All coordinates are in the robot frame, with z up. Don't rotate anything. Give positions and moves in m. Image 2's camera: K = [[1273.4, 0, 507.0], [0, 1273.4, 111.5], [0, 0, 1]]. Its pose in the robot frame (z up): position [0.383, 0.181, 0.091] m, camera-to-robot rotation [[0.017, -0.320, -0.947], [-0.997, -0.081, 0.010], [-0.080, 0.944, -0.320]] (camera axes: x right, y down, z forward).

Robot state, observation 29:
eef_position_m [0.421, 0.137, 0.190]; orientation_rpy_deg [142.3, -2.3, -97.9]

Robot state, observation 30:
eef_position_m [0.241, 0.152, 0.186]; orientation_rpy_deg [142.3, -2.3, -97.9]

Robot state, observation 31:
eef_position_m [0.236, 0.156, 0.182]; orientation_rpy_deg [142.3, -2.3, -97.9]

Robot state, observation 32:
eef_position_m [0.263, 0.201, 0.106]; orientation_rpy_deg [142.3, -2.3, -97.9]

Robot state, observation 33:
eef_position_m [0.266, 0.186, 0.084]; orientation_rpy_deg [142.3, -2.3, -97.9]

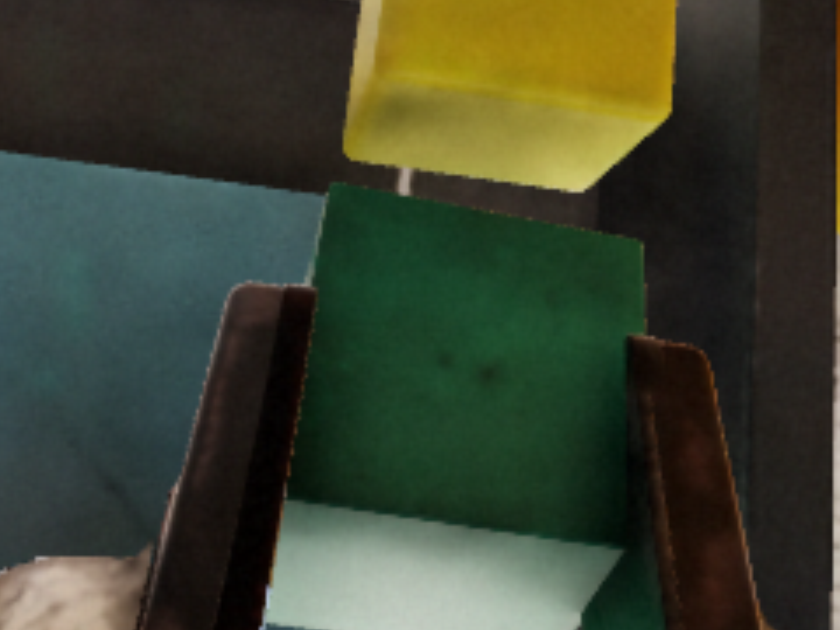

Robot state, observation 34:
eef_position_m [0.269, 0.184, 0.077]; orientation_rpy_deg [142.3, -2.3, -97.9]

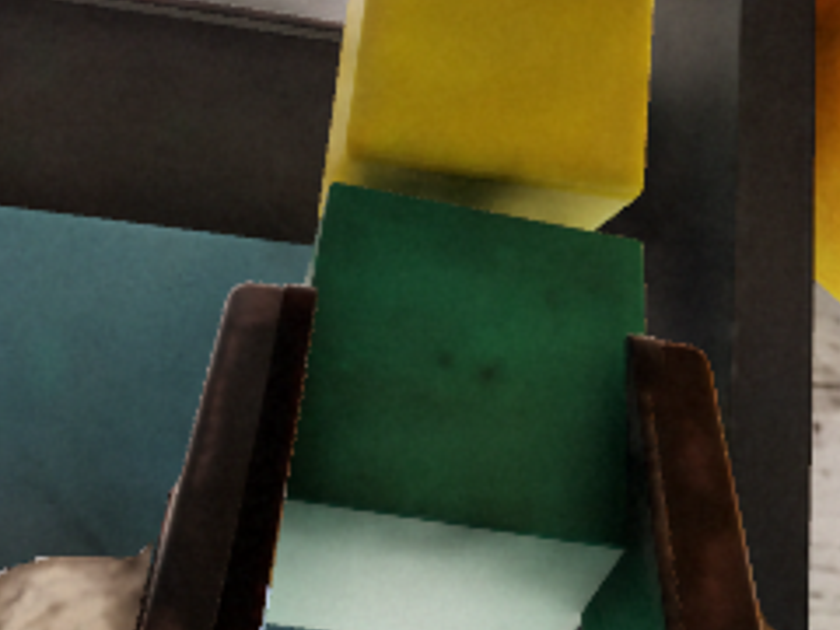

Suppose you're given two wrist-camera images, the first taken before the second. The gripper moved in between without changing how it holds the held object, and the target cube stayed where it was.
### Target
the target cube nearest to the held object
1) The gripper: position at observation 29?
[0.421, 0.137, 0.190]
